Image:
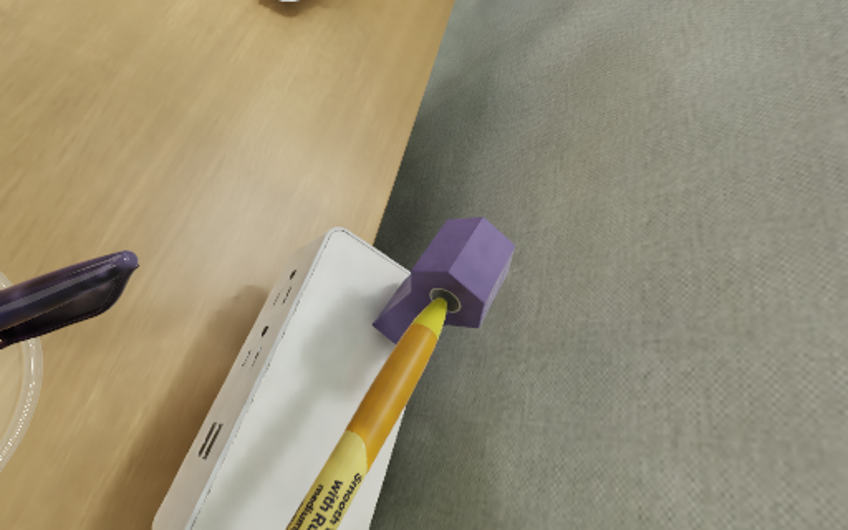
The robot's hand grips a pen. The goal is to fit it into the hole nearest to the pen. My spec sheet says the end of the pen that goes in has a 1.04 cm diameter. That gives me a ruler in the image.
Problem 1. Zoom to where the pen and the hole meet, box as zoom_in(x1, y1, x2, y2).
zoom_in(350, 250, 520, 420)
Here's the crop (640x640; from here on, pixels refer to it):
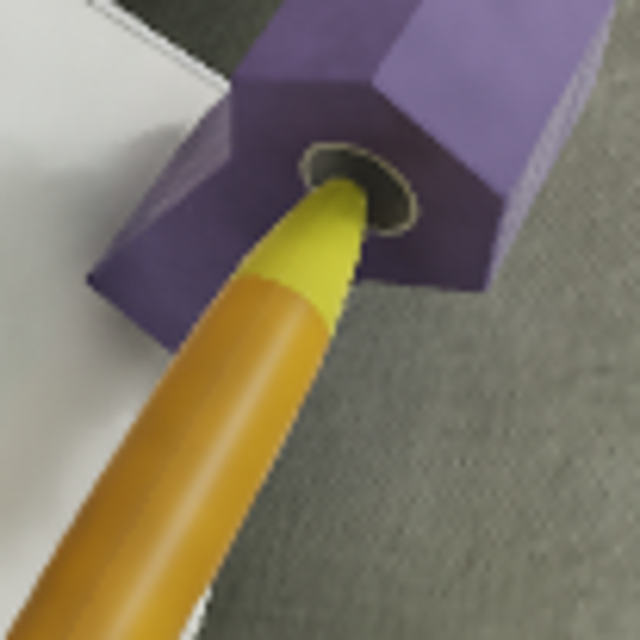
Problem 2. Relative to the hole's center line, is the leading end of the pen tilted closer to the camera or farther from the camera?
farther
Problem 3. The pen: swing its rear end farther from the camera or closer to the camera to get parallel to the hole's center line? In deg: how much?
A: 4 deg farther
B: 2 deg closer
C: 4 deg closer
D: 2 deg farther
A
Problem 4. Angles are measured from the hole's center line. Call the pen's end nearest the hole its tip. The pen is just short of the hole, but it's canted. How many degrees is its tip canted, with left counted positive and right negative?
+2°
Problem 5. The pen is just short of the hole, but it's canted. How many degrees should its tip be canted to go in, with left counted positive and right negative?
-2°
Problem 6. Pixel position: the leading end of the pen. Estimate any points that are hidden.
(346, 191)
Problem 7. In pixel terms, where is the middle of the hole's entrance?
(358, 189)
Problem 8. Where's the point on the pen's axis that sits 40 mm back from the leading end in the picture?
(151, 538)
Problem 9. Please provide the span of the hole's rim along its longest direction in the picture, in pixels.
117 px
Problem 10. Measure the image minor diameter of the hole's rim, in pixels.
63 px
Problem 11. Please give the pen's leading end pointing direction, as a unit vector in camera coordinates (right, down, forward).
[0.42, -0.65, 0.63]
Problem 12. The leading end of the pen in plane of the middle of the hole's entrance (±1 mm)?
yes
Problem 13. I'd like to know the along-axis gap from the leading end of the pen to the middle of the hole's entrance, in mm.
0.9 mm
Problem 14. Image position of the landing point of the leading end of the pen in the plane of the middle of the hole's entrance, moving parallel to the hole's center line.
(350, 185)
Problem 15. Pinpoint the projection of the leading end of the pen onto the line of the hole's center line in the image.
(354, 195)
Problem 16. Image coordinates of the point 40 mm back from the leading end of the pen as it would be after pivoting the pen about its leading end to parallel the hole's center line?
(132, 540)
